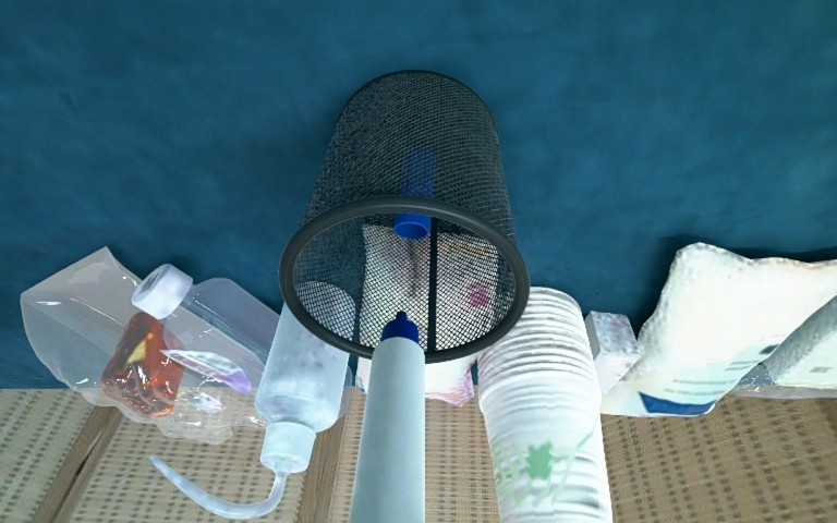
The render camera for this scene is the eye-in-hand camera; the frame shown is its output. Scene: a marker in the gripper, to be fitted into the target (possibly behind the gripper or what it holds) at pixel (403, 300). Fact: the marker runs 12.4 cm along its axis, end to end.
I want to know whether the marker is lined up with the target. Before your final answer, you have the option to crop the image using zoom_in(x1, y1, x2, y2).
zoom_in(240, 130, 610, 500)
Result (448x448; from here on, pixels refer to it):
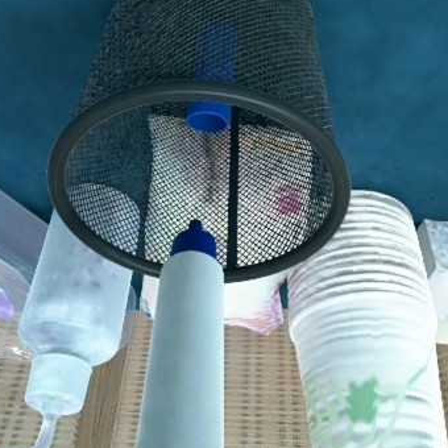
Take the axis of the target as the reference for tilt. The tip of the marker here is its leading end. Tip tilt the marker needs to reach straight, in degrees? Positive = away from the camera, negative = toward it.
-17°
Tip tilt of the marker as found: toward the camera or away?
As found, the tip is tilted 17° away from the camera.
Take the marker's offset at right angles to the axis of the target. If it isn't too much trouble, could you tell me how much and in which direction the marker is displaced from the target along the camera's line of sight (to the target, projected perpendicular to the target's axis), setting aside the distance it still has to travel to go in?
4.5 mm away from the camera
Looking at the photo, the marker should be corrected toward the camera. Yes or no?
Yes
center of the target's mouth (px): (197, 206)
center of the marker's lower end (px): (195, 223)
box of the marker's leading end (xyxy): [188, 218, 202, 229]
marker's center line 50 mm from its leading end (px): (186, 354)
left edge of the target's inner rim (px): (59, 194)
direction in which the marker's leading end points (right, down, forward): [0.01, -0.49, 0.87]
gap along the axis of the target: 3.2 mm
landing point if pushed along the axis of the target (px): (196, 215)
